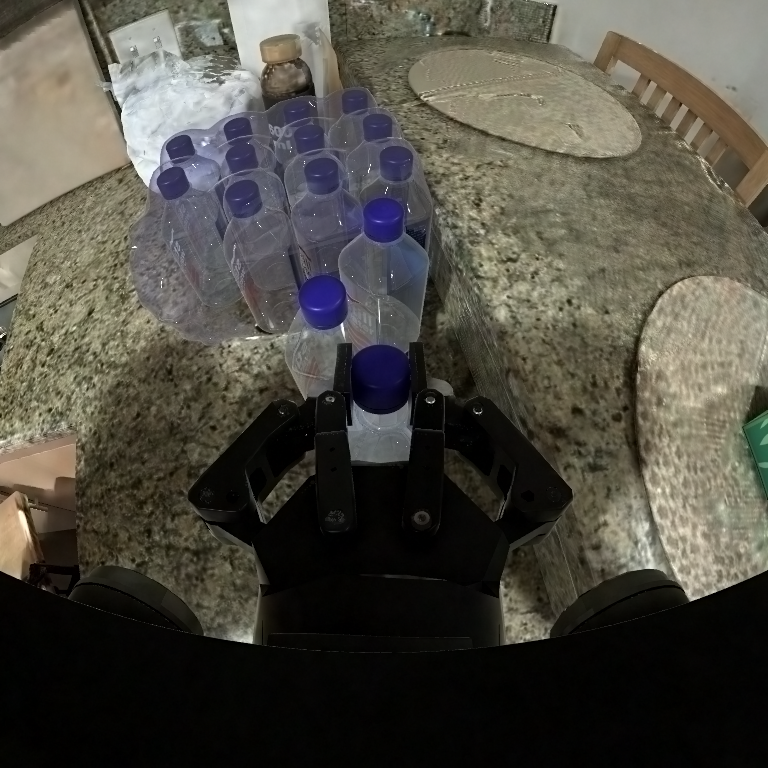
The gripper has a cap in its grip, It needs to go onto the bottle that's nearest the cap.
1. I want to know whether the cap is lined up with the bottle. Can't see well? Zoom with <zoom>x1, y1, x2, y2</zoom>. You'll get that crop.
<zoom>310, 380, 410, 480</zoom>
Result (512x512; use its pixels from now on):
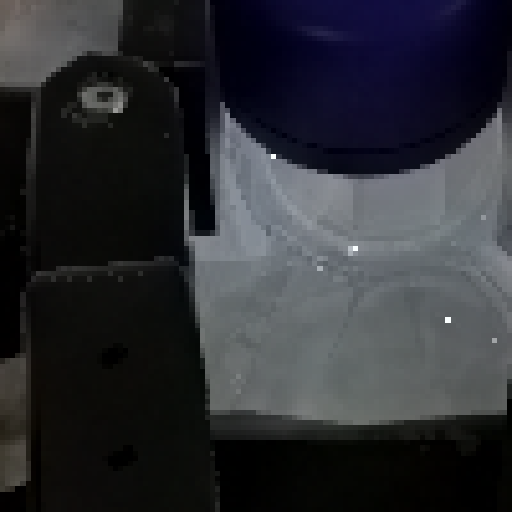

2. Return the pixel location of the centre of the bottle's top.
(381, 75)

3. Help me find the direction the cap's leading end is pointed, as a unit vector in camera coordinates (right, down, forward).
[0.01, 0.64, 0.77]

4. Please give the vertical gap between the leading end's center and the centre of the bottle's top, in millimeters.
6 mm

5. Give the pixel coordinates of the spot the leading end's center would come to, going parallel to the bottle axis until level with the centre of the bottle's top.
(364, 80)

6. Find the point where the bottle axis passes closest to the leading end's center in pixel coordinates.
(381, 50)

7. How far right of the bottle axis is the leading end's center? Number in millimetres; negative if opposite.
-2

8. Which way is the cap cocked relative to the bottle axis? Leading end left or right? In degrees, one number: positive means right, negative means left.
0

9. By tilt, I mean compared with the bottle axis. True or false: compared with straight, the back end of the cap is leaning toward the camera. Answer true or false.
false

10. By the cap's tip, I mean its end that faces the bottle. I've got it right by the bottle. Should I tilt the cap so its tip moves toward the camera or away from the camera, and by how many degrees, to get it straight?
Tip away from the camera, 16°
